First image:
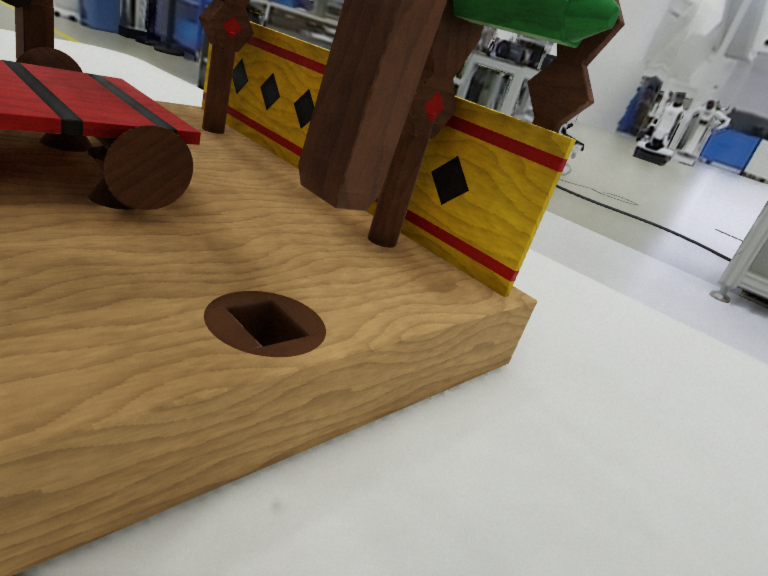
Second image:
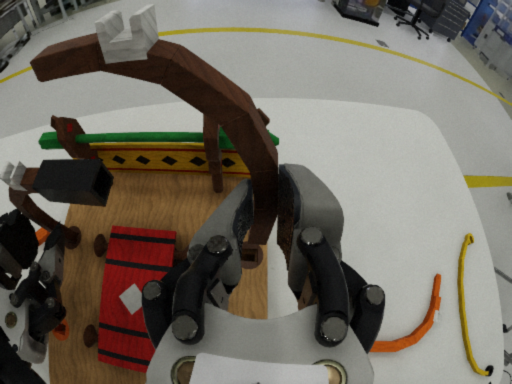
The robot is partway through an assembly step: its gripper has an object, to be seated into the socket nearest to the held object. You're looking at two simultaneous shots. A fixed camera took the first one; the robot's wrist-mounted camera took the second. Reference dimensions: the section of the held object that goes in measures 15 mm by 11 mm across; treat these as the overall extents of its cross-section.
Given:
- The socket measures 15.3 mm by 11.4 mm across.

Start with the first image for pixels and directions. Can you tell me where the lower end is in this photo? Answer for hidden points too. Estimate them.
(332, 198)

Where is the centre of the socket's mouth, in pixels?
(267, 321)

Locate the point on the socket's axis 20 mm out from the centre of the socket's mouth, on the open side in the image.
(283, 243)

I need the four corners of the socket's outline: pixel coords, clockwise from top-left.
(227, 307), (271, 300), (307, 334), (262, 344)

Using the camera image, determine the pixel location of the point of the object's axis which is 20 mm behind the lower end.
(362, 102)

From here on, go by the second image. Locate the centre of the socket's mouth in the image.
(248, 255)

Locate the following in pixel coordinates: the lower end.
(256, 239)

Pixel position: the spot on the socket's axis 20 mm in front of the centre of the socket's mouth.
(250, 250)

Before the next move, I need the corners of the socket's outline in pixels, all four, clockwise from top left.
(240, 248), (257, 249), (257, 261), (240, 260)

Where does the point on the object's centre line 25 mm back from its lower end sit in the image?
(259, 228)

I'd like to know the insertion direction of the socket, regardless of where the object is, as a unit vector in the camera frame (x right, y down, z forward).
[-0.09, 0.45, 0.89]

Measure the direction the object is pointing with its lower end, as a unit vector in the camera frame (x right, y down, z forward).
[-0.09, 0.52, 0.85]

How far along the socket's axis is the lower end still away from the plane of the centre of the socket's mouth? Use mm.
32.3 mm

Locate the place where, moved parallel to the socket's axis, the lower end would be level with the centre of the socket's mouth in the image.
(253, 248)

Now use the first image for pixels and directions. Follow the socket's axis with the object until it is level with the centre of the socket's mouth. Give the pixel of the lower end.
(301, 326)

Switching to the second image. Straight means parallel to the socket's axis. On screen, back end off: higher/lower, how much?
Higher, 5°

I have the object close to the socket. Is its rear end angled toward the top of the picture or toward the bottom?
Top

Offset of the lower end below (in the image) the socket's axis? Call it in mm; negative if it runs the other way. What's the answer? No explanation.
-6.5

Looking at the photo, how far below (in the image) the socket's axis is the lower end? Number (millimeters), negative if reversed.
-6.5
